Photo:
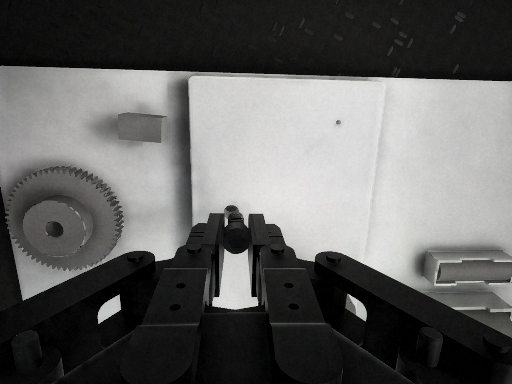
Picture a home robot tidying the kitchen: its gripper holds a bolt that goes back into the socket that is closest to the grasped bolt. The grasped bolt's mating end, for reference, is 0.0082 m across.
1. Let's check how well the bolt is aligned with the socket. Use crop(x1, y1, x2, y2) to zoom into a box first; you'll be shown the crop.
crop(190, 170, 290, 270)
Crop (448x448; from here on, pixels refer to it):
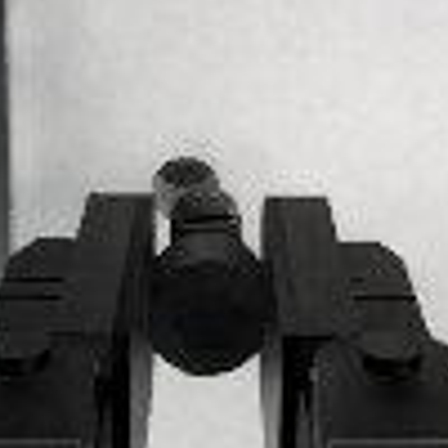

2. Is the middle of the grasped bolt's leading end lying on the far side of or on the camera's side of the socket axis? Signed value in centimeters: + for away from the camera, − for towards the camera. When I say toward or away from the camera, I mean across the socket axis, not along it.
-0.3

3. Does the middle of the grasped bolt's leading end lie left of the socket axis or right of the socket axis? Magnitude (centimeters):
Right, 0.3 cm

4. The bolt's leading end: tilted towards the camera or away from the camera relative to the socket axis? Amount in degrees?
0°
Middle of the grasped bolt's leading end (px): [206, 219]
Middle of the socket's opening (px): [184, 191]
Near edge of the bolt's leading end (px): [205, 185]
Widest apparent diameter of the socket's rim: 70 px
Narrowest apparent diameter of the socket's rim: 64 px
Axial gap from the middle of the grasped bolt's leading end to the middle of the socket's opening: 1.9 cm
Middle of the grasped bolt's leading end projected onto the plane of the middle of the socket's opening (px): [204, 167]
